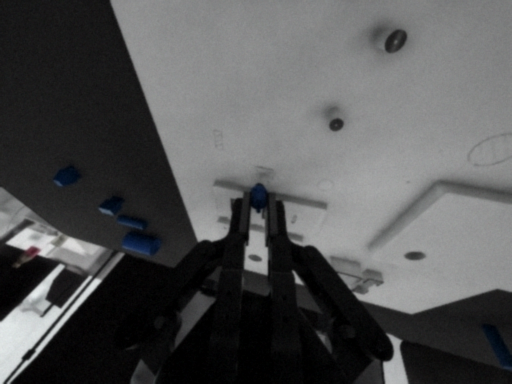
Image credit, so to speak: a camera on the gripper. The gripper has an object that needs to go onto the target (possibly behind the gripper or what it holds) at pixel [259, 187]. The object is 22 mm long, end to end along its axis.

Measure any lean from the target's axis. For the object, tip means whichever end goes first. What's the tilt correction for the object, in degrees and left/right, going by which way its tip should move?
12° right
